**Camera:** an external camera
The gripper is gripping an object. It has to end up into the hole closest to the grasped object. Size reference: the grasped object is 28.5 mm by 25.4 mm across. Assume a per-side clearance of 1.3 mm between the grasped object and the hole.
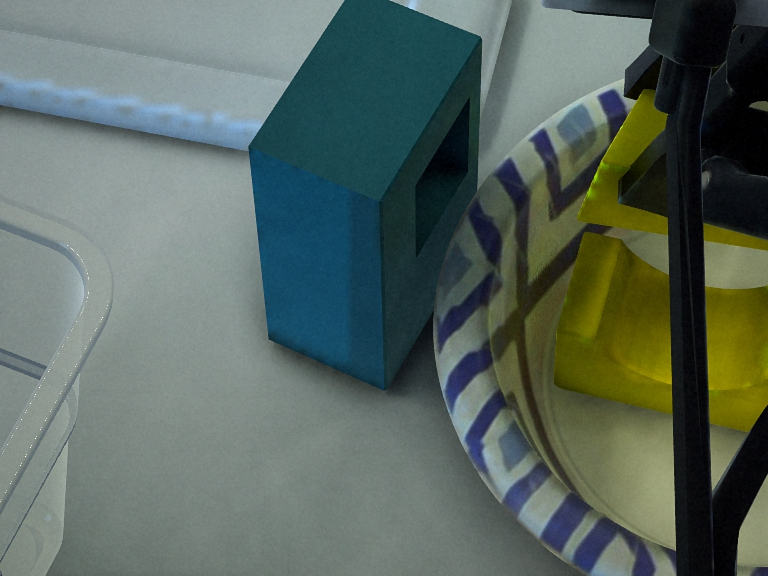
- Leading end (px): (611, 151)
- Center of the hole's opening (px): (442, 178)
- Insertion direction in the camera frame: [-0.89, -0.38, 0.25]
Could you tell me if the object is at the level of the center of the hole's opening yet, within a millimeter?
No
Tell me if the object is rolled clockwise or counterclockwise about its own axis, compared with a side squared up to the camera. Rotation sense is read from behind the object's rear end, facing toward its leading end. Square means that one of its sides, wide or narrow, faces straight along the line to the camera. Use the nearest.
Clockwise
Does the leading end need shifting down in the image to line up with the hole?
Yes
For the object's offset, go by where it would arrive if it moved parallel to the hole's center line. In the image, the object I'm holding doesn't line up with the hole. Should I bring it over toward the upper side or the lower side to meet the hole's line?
lower
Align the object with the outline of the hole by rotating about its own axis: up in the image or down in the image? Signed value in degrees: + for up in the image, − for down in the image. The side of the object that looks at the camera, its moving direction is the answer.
1
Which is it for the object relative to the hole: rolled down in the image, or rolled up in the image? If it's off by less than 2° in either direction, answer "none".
none
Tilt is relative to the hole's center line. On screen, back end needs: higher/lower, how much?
Higher, 6°
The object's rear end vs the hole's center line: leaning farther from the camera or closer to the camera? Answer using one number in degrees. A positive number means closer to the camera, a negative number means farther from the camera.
-8
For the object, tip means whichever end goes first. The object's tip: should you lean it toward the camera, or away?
away
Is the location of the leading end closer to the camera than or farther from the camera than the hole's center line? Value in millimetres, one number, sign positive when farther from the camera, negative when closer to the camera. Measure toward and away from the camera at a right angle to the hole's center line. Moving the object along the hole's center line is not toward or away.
7.0
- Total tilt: 10°
